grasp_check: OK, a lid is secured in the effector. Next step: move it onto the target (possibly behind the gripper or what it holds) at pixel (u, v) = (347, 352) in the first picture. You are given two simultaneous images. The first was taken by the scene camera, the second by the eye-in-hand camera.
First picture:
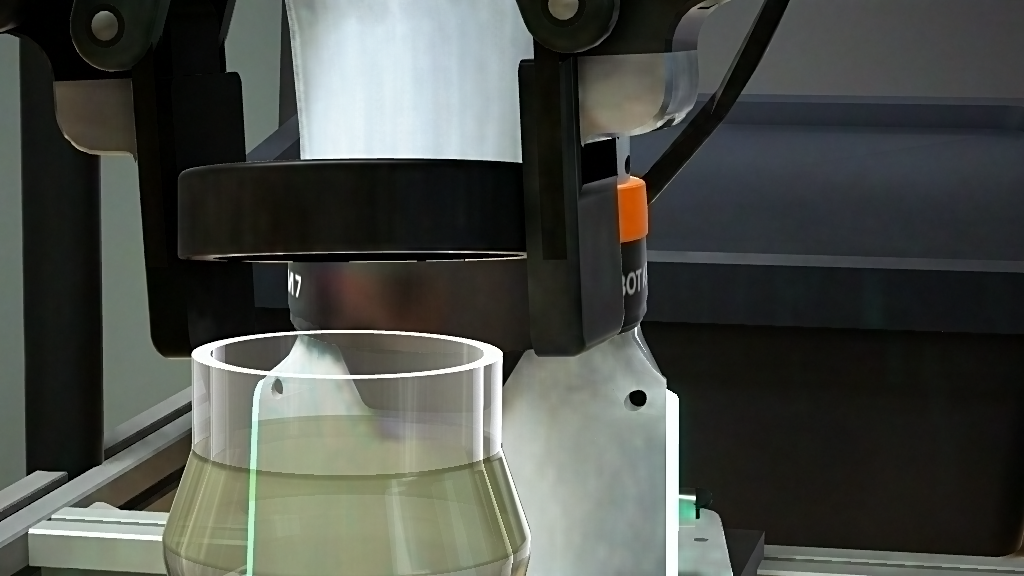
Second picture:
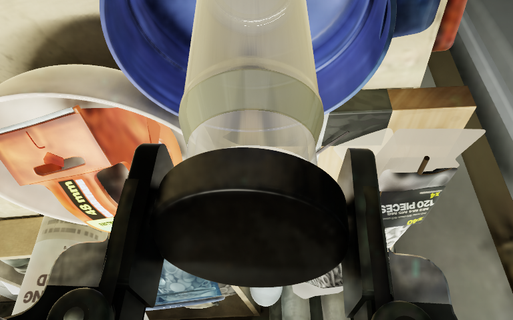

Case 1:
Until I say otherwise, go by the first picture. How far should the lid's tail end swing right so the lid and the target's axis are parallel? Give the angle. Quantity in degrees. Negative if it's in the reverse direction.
1
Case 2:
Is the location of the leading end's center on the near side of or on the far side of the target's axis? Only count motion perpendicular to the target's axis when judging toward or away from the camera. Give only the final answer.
Far side
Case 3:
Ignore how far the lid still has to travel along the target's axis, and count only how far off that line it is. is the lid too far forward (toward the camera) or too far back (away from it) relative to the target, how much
too far back, 6.2 mm
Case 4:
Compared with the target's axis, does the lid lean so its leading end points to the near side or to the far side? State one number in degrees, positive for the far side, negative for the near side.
-8
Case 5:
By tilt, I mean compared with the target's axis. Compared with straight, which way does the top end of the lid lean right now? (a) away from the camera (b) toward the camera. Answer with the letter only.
a
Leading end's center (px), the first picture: x=369, y=257
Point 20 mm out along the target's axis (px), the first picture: x=348, y=199
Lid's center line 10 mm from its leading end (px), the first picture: x=368, y=181
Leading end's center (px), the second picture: x=251, y=209
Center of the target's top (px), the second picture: x=251, y=184
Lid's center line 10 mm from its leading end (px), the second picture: x=248, y=243
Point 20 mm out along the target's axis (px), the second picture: x=251, y=248
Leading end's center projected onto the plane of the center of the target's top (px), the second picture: x=251, y=172
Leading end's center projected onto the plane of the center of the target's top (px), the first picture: x=368, y=345
